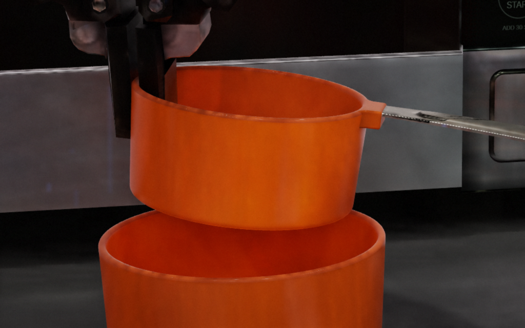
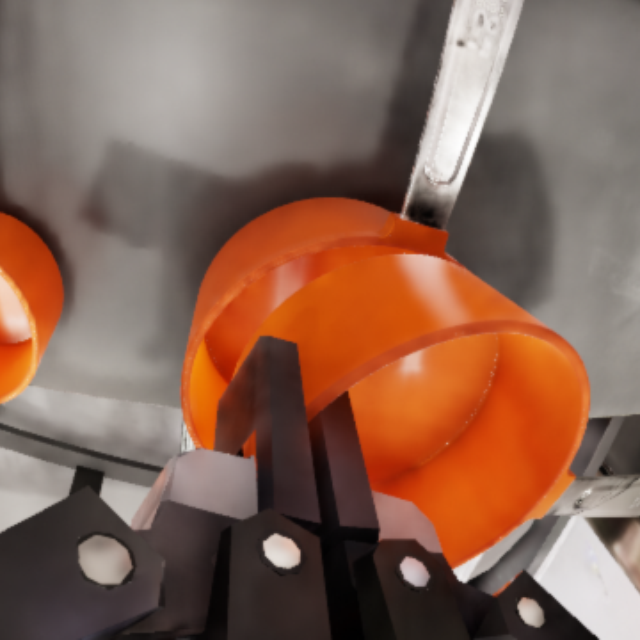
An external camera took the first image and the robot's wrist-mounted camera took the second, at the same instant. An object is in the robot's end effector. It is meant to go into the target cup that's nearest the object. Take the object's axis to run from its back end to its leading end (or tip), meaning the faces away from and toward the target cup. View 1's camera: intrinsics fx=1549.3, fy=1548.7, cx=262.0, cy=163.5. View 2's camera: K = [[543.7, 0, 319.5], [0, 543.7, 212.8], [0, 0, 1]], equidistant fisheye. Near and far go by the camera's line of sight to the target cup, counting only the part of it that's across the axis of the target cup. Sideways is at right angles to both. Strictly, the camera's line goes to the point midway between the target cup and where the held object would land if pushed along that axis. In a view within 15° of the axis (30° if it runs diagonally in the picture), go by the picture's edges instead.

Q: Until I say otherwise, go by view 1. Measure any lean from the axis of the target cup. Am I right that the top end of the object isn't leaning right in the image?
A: No

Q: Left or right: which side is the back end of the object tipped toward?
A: Right

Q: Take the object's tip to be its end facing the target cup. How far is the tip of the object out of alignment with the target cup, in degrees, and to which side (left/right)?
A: 7 degrees, left

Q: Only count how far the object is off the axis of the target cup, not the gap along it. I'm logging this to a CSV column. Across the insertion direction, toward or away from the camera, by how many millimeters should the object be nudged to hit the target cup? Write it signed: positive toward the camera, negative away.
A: 9.9

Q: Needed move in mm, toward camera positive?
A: 9.9 mm

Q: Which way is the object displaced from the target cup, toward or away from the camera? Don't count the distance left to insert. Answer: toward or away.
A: away
